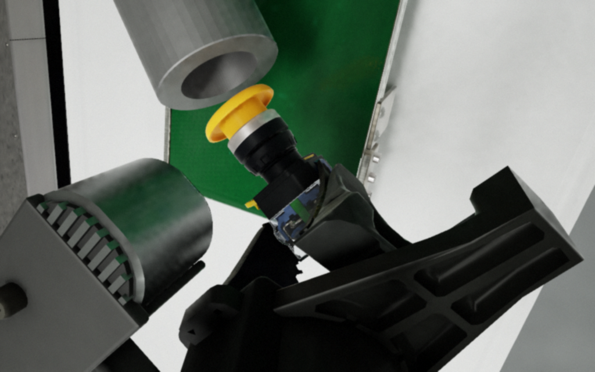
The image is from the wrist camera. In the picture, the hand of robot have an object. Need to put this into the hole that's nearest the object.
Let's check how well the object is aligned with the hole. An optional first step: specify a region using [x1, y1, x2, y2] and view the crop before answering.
[50, 20, 340, 310]
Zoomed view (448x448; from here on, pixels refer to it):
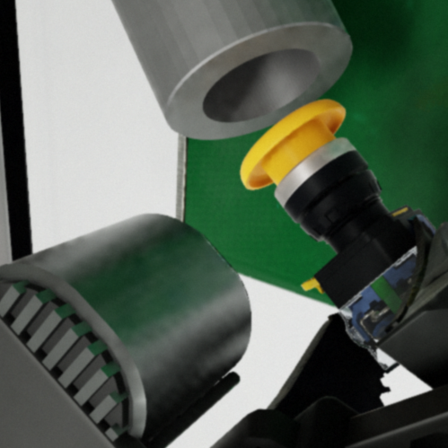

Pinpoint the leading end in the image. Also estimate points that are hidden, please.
(285, 135)

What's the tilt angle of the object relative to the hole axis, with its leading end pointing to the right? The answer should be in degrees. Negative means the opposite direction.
-13

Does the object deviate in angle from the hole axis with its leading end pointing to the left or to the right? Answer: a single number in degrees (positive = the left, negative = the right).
13

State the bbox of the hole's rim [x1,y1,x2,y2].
[202, 49, 320, 122]

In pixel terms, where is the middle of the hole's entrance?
(263, 87)

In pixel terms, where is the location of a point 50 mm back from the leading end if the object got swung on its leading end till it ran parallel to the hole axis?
(356, 283)

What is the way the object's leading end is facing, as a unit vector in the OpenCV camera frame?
[-0.62, -0.78, 0.07]

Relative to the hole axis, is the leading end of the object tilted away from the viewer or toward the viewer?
Toward

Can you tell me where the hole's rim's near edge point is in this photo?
(249, 60)

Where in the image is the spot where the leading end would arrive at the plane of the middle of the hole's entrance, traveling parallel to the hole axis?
(262, 88)

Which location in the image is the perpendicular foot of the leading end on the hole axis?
(285, 134)
